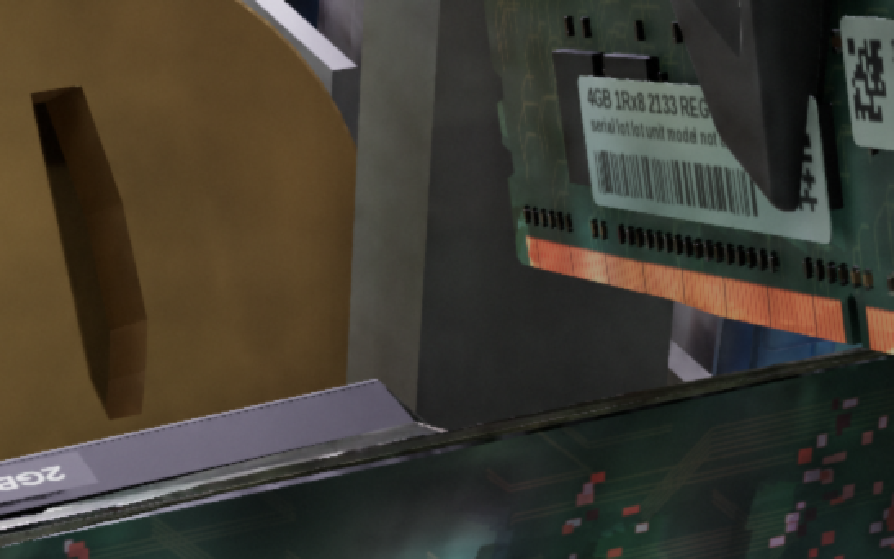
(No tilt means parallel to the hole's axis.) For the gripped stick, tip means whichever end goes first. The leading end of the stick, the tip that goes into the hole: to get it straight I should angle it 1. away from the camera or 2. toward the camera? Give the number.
2

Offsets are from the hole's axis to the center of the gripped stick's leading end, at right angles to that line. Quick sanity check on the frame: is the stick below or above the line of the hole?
Above

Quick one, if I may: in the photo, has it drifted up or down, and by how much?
Up, 1.6 mm

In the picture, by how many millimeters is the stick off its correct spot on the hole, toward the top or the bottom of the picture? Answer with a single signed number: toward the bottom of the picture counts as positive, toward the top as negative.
-1.6 mm

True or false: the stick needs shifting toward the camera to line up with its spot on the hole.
True

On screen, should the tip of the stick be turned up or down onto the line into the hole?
down
